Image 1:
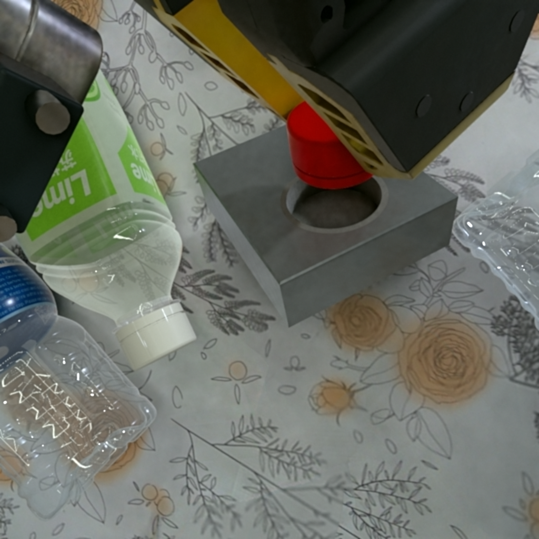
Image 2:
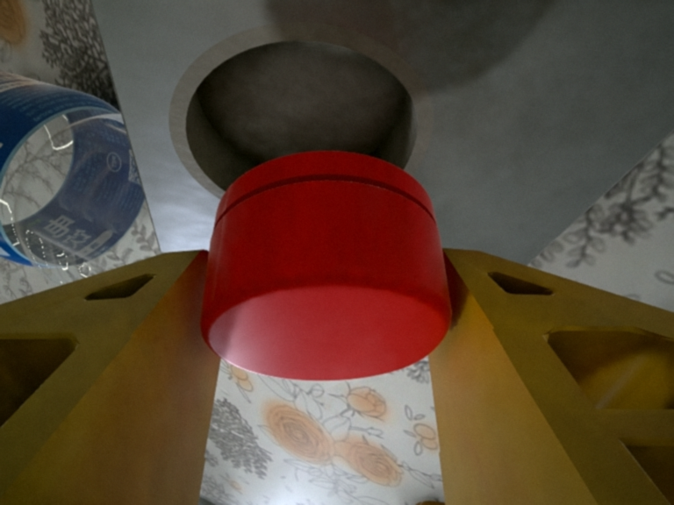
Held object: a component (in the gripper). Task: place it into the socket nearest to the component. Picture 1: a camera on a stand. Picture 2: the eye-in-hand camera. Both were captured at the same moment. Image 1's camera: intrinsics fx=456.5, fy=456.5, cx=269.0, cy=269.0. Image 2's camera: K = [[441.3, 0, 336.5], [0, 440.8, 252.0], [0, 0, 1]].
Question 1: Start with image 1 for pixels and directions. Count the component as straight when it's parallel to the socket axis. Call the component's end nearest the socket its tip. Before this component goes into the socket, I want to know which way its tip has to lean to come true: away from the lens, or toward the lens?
Toward the lens

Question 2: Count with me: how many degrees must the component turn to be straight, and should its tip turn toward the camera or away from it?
1.8 degrees, toward the camera.

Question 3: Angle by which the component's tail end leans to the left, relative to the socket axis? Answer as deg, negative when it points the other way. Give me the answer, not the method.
+1.4

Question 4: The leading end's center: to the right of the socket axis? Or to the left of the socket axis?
Right

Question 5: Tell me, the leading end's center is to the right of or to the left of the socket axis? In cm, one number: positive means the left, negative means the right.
-0.23

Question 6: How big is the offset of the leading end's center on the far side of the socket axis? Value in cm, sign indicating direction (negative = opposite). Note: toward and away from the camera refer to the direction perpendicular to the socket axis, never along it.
+0.54

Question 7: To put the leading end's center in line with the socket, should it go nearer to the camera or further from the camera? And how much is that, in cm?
Nearer, 0.54 cm
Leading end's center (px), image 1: (337, 159)
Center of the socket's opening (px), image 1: (333, 195)
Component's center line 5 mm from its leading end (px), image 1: (336, 146)
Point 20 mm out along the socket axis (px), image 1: (329, 145)
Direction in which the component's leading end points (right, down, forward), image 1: [0.18, 0.63, 0.75]
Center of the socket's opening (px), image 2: (304, 146)
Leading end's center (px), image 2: (326, 229)
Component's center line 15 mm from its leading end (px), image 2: (328, 330)
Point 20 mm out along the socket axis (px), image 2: (304, 270)
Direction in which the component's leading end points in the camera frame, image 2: [-0.03, -0.83, 0.56]
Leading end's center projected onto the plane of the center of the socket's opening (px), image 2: (324, 171)
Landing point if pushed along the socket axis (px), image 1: (339, 185)
